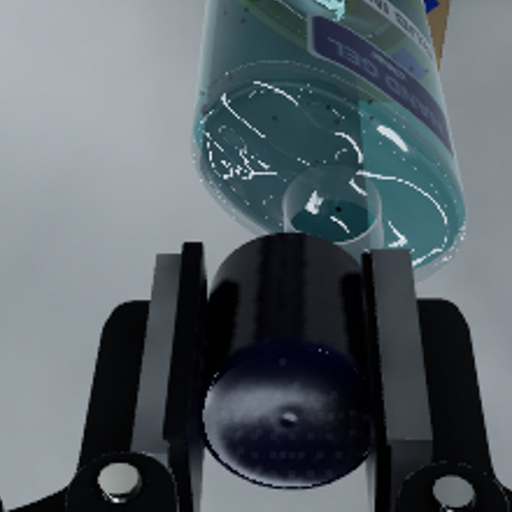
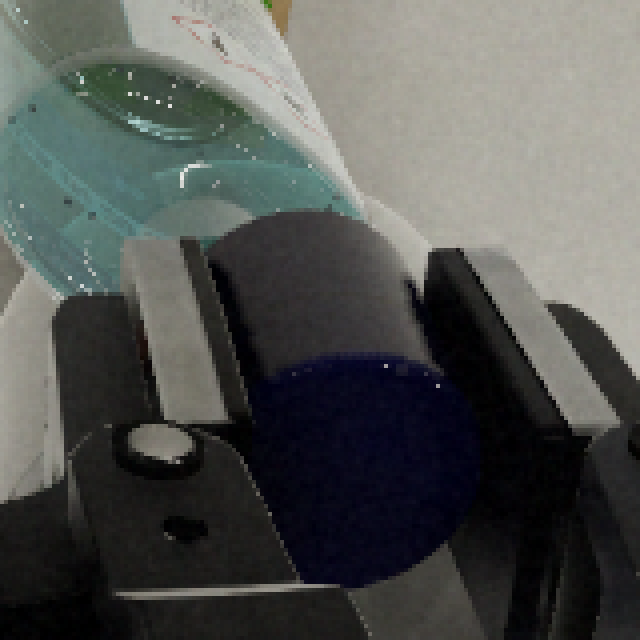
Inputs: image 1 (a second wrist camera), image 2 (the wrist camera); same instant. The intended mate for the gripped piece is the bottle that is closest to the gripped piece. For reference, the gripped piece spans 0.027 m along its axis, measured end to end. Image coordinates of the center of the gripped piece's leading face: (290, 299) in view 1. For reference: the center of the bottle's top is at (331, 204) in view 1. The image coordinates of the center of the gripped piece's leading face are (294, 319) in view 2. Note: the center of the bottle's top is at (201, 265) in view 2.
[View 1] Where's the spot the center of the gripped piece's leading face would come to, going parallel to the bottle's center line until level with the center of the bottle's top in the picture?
(290, 222)

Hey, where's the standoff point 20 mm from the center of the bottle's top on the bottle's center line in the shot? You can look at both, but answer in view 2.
(225, 355)

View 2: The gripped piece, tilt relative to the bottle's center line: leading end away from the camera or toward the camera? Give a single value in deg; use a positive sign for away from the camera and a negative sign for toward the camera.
-4

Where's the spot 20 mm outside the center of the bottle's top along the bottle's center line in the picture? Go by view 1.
(334, 285)

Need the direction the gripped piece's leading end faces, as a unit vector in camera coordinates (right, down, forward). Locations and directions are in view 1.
[0.07, -0.41, 0.91]

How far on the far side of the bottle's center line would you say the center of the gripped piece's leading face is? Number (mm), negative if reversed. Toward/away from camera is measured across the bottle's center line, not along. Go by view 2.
-1.0

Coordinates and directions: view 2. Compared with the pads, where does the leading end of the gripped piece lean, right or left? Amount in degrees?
0 degrees

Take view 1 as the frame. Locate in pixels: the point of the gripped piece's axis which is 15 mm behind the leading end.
(289, 364)

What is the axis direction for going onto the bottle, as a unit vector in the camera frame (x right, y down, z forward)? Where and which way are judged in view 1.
[0.05, -0.48, 0.88]

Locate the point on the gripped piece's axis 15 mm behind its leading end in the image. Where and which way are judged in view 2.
(321, 407)

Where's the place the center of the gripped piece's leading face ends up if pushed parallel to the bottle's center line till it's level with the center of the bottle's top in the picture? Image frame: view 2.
(264, 236)

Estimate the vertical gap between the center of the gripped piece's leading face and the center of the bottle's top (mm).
19.1 mm
